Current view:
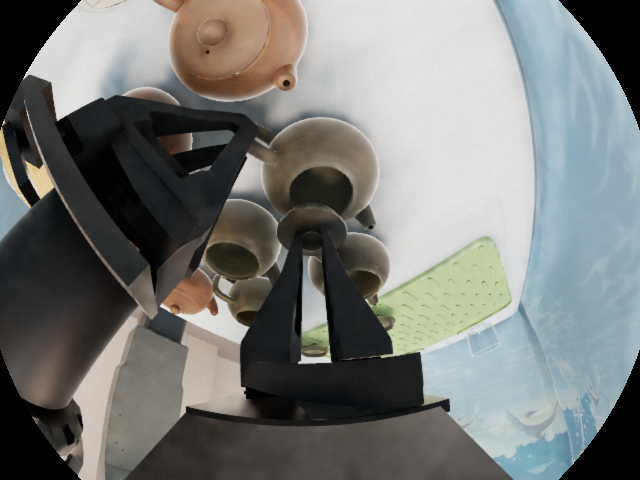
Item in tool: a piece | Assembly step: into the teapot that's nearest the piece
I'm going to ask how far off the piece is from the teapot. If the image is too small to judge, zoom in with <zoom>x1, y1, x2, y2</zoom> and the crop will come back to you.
<zoom>240, 120, 400, 280</zoom>
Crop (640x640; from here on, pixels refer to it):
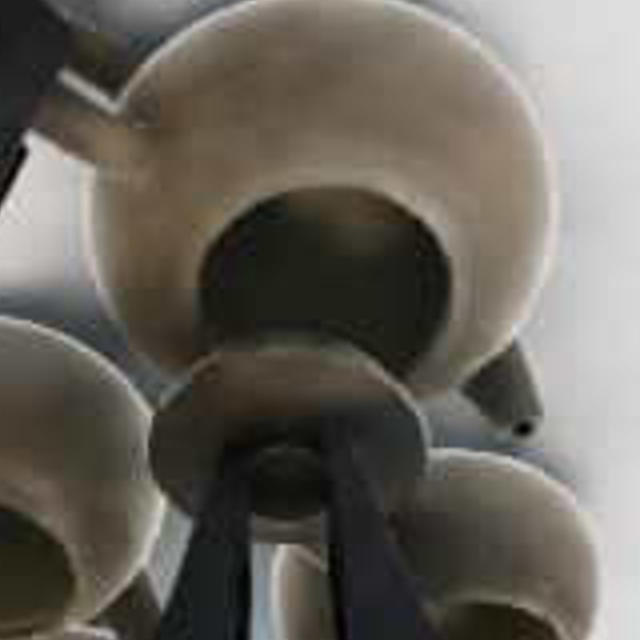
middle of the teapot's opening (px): (323, 300)
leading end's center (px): (286, 412)
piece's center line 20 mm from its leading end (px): (287, 508)
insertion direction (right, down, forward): [-0.03, -0.70, 0.71]
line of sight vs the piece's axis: 46°
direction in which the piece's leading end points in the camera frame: [-0.03, -0.76, 0.65]
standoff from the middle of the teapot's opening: 3.1 mm
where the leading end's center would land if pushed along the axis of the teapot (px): (286, 400)
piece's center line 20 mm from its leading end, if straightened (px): (286, 500)

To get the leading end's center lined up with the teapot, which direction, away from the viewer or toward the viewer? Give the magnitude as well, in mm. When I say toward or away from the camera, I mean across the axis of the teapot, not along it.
toward, 19.7 mm

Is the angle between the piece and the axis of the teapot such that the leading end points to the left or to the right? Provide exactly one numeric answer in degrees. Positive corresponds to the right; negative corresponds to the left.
0

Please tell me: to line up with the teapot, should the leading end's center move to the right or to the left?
right

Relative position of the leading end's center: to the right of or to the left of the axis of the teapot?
left
